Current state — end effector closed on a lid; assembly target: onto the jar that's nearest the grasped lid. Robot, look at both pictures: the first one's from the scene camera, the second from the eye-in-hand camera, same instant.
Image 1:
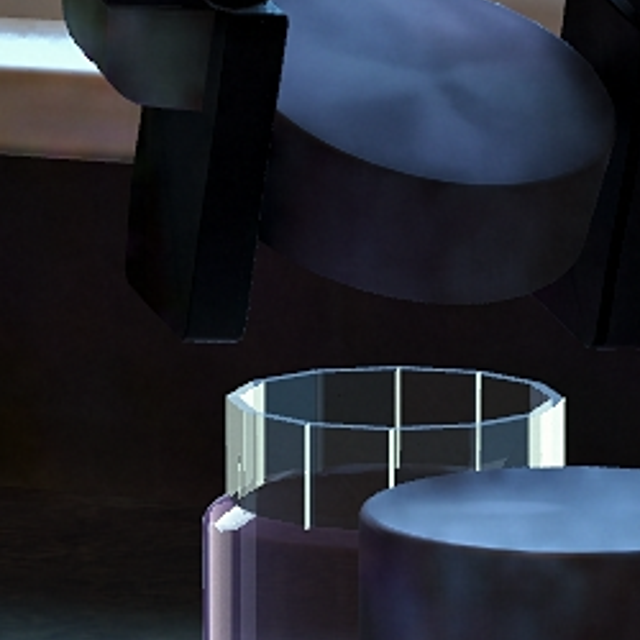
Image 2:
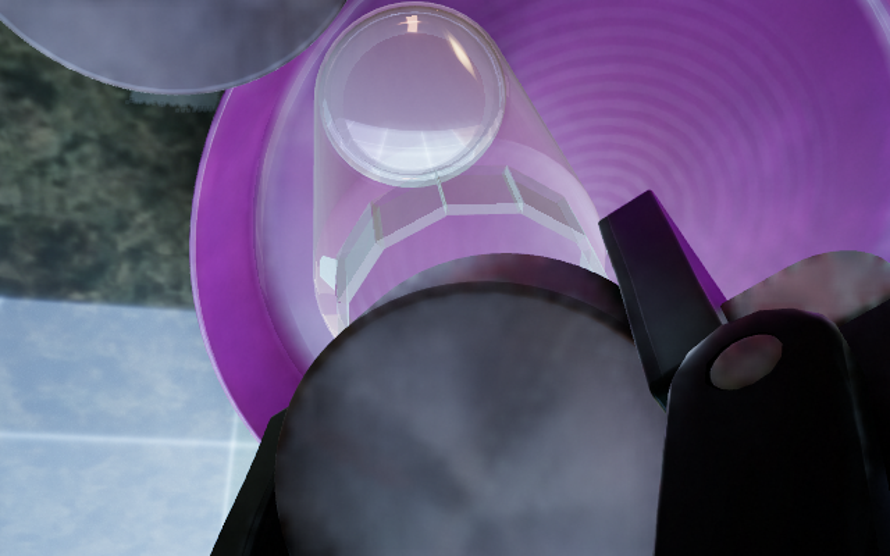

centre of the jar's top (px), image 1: (395, 397)
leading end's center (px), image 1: (394, 192)
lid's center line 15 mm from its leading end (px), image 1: (426, 77)
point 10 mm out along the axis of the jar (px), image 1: (395, 307)
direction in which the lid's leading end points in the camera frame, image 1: [-0.21, 0.81, 0.55]
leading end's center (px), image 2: (510, 446)
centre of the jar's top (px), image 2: (476, 327)
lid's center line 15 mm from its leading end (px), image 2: (490, 509)
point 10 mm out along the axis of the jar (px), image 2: (489, 374)
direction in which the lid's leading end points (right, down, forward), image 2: [0.20, -0.21, 0.96]
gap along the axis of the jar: 22.8 mm
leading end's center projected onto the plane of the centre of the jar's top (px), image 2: (477, 328)
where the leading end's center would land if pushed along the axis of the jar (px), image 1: (394, 397)
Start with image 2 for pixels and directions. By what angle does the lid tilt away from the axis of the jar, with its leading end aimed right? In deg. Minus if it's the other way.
13
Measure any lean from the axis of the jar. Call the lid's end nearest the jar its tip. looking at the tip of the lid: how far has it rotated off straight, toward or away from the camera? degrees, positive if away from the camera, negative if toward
+23°
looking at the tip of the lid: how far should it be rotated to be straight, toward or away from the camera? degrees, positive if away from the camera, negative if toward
-23°
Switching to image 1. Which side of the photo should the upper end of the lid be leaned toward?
The left.
